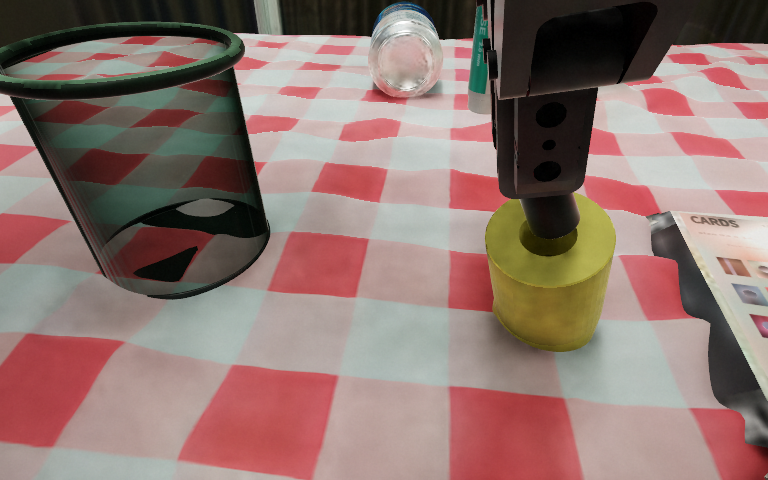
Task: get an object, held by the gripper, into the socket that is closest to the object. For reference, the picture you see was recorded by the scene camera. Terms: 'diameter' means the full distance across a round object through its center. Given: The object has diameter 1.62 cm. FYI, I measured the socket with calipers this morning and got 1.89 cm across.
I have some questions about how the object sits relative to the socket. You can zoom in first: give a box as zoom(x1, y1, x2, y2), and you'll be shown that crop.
zoom(490, 170, 630, 310)
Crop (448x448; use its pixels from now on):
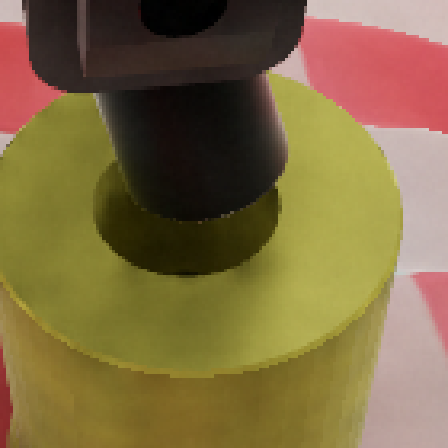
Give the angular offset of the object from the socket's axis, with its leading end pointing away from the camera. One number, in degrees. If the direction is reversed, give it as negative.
-4
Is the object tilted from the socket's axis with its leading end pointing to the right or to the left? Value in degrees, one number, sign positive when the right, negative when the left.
13
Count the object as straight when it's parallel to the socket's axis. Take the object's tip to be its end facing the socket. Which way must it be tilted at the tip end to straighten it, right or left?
left
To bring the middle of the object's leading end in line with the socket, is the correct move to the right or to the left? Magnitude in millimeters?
Left, 2 mm
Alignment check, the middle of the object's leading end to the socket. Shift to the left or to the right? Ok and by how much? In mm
Left, 2 mm
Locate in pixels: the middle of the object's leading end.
(204, 162)
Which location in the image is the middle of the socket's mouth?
(184, 203)
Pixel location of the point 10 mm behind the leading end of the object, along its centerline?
(182, 95)
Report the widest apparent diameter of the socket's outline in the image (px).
189 px
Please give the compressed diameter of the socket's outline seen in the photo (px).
141 px
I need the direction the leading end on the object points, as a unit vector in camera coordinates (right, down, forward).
[0.45, 0.64, 0.63]
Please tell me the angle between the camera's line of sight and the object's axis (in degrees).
44°
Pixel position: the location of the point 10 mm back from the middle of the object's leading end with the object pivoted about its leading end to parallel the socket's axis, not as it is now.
(206, 98)
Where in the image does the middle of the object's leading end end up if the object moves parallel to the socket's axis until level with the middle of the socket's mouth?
(203, 205)
